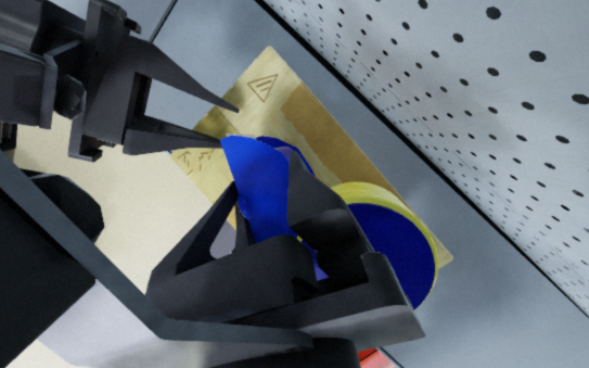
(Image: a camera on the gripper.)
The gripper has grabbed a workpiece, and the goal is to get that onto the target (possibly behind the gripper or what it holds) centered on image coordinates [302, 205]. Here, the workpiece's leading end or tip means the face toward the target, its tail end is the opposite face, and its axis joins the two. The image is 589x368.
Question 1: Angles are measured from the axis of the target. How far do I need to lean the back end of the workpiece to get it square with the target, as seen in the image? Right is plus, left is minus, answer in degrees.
4°

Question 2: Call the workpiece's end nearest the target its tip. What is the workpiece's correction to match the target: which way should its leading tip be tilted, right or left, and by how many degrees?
Left, 4 degrees

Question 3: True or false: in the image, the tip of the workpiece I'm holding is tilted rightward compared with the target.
True
